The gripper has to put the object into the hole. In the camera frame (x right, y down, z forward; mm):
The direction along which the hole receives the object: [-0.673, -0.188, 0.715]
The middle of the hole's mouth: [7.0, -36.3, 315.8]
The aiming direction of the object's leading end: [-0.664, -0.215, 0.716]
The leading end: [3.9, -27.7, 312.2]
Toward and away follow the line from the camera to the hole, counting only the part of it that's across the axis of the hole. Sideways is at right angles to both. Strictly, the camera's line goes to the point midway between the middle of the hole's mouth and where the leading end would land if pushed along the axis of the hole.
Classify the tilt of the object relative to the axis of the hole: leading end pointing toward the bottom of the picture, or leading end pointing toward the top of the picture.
Up
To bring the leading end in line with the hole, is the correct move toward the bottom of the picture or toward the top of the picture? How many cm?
0.85 cm up
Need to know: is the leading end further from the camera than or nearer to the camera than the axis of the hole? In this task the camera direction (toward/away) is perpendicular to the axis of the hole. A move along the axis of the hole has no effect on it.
Nearer
